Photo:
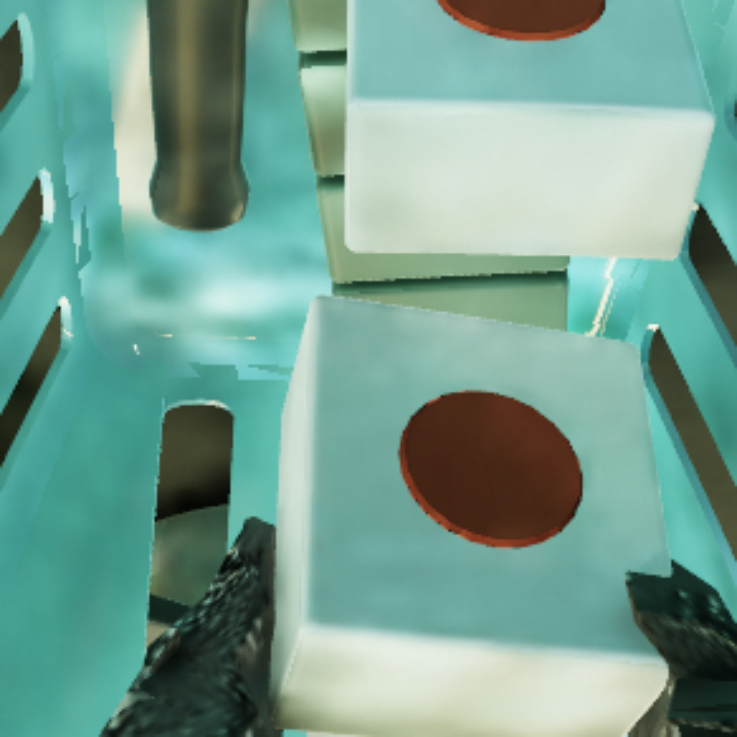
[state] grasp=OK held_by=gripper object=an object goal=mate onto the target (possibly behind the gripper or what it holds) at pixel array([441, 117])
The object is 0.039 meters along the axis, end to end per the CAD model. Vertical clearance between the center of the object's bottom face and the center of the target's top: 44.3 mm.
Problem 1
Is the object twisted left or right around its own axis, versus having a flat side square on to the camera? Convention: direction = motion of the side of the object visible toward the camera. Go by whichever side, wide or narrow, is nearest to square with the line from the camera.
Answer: right
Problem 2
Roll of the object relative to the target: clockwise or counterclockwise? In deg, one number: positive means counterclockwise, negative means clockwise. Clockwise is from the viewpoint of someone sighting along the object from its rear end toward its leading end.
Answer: -17
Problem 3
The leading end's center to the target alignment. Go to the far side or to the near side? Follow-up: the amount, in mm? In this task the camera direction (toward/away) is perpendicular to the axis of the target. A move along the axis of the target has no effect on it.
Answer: far side, 0.6 mm
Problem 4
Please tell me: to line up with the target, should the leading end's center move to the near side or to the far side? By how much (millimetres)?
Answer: far side, 0.6 mm
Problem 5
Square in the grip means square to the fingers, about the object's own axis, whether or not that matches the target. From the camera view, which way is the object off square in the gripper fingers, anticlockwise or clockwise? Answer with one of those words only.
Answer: clockwise
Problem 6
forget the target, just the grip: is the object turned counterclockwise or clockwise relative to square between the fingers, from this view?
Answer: clockwise
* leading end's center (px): (456, 375)
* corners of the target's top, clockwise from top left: (295, 67), (580, 51), (576, 167), (312, 181)
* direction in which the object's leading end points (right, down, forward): [-0.02, -0.84, 0.54]
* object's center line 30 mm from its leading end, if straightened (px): (469, 618)
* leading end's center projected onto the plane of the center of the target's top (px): (441, 114)
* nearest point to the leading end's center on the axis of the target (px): (456, 378)
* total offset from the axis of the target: 0.6 mm
